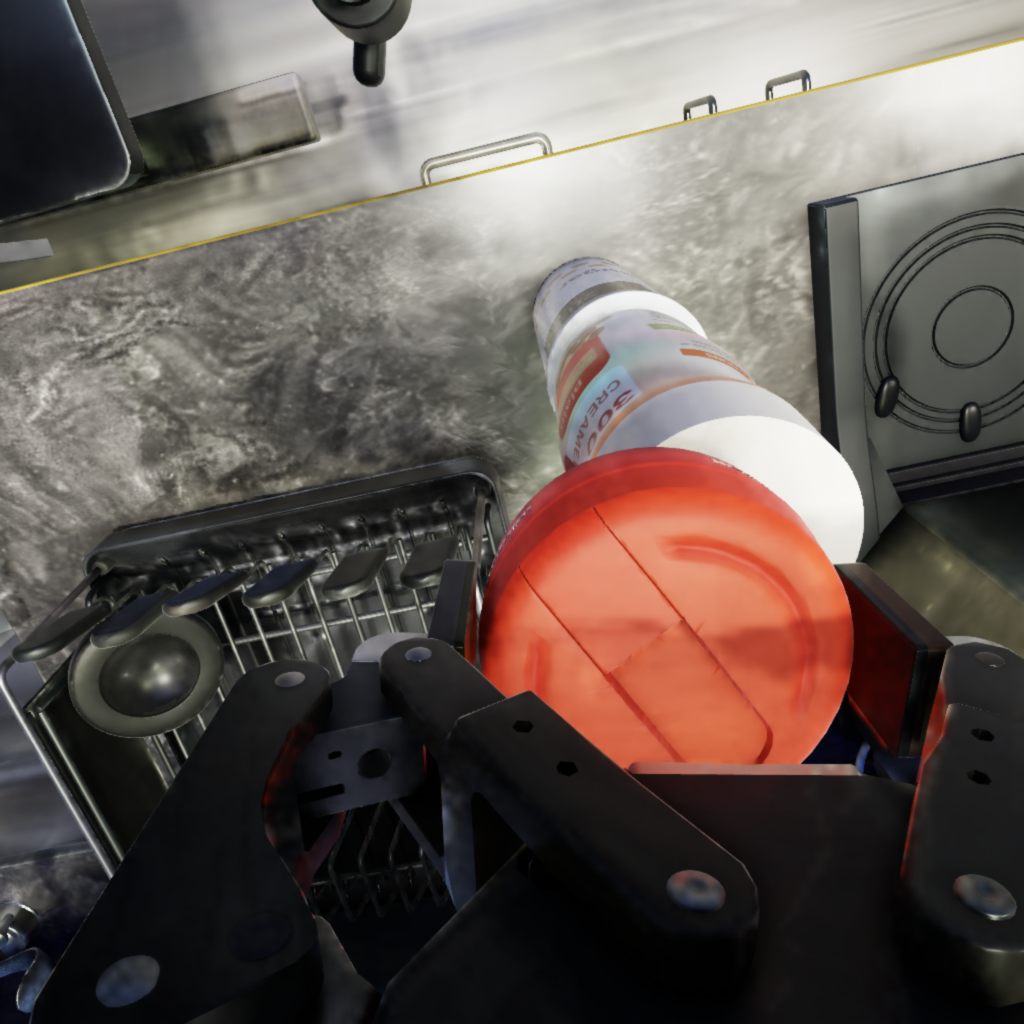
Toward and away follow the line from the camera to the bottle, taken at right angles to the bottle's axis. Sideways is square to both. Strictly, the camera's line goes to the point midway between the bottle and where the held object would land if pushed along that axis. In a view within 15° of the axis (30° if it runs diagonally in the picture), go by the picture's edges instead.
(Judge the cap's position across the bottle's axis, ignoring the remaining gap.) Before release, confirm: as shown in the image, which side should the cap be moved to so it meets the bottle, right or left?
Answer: Right
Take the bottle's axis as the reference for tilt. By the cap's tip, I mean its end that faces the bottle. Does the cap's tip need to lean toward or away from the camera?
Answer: It needs to lean toward the camera.
